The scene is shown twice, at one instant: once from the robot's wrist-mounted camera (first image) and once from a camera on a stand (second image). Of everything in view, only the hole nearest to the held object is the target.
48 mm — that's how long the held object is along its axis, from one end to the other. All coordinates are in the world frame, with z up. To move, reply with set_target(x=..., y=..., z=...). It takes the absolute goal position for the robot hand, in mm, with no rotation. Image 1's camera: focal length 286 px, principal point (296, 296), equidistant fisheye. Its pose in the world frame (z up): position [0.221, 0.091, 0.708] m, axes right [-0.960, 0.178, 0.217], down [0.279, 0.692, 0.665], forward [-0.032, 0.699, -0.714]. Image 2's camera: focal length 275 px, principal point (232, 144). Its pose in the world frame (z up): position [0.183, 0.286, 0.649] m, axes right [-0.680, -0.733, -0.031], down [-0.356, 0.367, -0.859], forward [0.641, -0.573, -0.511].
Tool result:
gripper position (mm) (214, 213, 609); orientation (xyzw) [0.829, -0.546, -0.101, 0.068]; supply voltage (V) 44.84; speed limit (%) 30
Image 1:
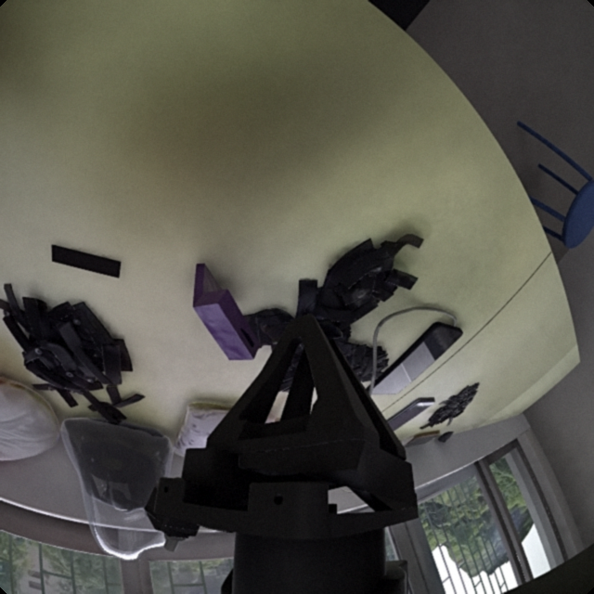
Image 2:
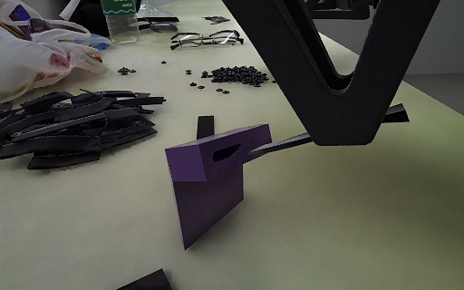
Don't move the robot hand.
set_target(x=214, y=213, z=609)
